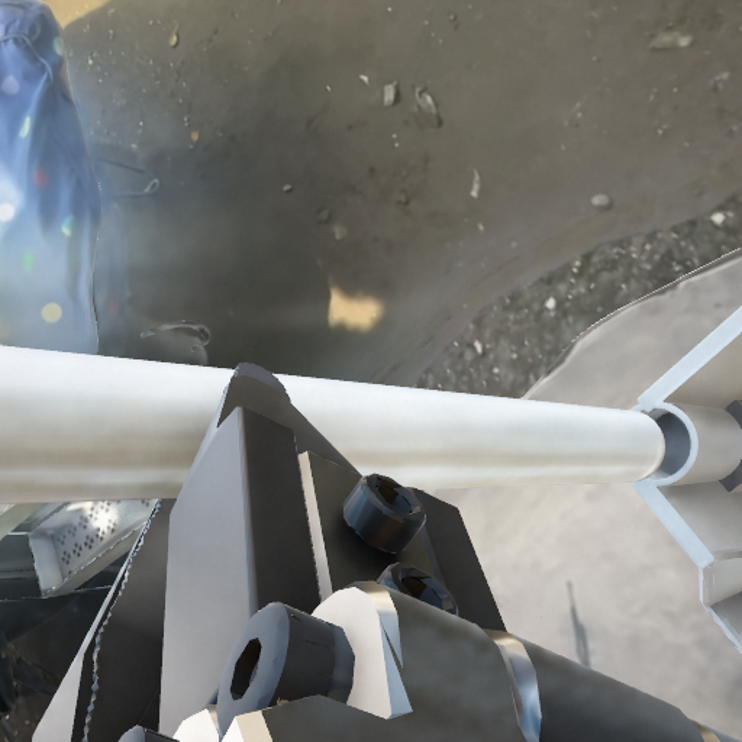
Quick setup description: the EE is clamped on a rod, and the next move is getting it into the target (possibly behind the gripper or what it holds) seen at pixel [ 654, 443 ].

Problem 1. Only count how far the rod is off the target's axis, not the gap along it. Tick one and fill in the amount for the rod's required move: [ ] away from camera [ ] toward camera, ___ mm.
Away from camera, 2.0 mm
